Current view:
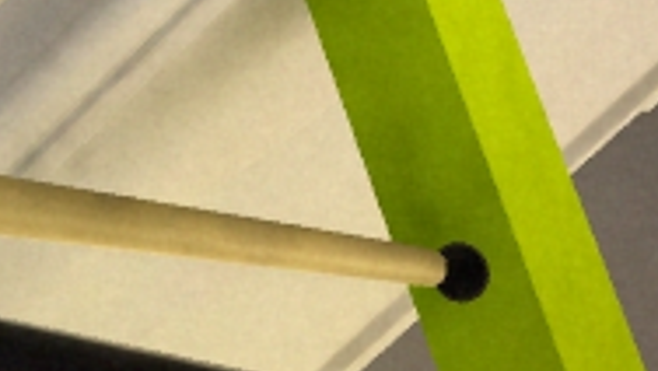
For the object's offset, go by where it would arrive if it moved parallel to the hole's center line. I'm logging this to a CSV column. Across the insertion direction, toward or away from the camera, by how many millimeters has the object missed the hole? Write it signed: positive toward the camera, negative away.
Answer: -2.1
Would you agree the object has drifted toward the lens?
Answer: No
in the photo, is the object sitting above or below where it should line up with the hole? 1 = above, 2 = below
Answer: 1
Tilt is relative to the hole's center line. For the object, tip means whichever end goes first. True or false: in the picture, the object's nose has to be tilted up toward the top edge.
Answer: True
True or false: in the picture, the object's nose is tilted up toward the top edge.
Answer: False
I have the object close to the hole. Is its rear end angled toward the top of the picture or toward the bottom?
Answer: Top
